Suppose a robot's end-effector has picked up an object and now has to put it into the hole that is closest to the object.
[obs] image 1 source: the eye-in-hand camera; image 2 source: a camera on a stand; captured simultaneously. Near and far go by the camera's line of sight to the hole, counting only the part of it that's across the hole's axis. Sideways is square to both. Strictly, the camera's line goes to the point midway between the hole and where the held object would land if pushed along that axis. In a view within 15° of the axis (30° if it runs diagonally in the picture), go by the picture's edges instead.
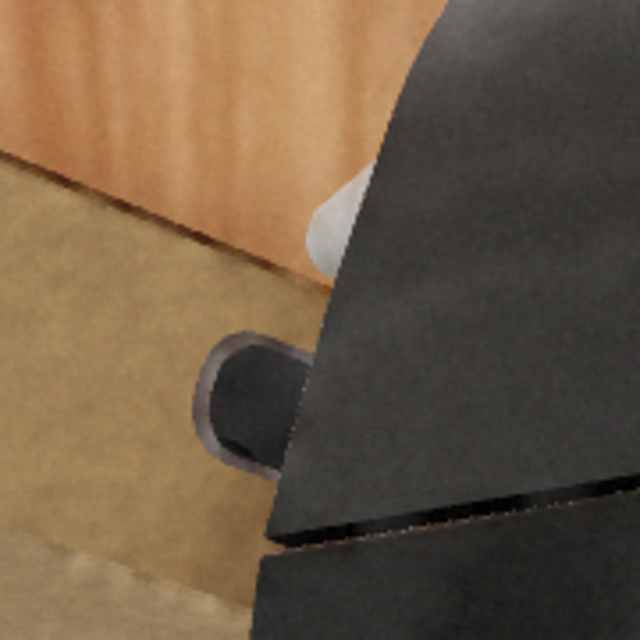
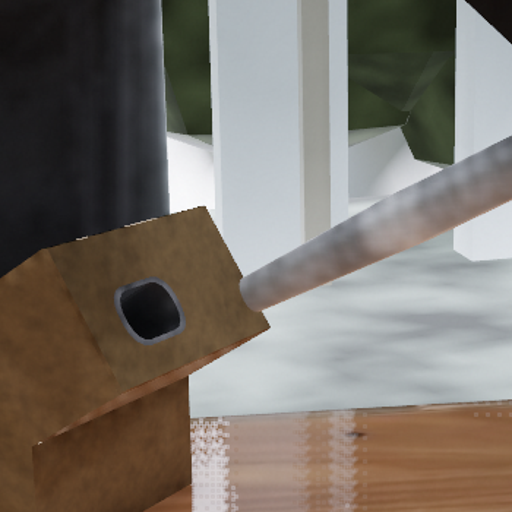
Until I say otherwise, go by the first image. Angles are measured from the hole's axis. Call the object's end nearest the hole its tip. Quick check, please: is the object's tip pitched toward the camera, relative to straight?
Yes

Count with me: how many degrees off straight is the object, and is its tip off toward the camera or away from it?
6 degrees, toward the camera.

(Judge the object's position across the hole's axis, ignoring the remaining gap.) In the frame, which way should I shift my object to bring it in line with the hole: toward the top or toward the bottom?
bottom

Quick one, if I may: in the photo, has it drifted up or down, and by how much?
Up, 8.2 mm

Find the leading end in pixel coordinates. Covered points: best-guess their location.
(355, 250)

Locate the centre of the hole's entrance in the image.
(291, 415)

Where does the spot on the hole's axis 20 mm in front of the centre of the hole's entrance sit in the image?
(429, 331)

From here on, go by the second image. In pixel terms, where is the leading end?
(258, 291)

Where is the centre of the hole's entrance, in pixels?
(150, 310)

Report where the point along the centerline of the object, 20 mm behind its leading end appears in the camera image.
(356, 243)

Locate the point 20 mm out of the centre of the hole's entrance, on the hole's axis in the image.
(241, 253)

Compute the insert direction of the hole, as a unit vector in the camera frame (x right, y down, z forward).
[-0.70, 0.40, 0.58]

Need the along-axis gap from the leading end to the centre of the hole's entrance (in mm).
16.0

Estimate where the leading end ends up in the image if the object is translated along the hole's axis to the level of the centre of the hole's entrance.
(186, 334)

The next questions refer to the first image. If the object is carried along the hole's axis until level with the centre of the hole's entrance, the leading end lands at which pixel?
(249, 321)

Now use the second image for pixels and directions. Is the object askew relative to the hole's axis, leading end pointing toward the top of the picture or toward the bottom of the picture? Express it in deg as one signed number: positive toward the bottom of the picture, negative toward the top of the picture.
-4

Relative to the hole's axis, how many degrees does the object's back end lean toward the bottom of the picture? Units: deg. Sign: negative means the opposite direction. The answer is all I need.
4
